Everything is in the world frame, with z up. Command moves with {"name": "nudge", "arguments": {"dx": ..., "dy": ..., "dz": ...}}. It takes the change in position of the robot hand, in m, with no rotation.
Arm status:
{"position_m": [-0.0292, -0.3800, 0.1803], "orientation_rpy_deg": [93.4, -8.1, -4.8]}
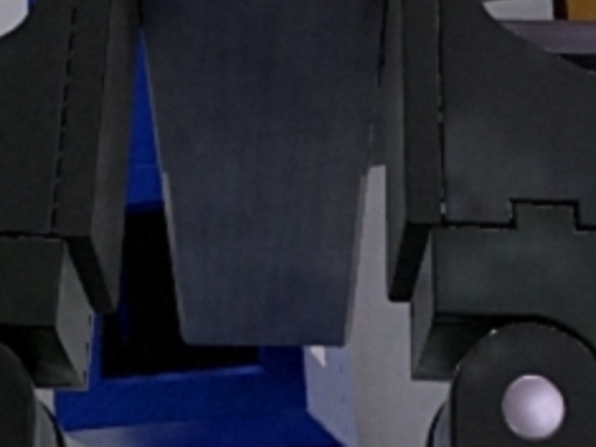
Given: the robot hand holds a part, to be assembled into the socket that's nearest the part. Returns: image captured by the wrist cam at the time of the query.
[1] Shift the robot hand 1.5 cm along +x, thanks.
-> {"name": "nudge", "arguments": {"dx": 0.0150, "dy": 0.0000, "dz": 0.0000}}
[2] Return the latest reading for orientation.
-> [93.4, -8.1, -4.8]
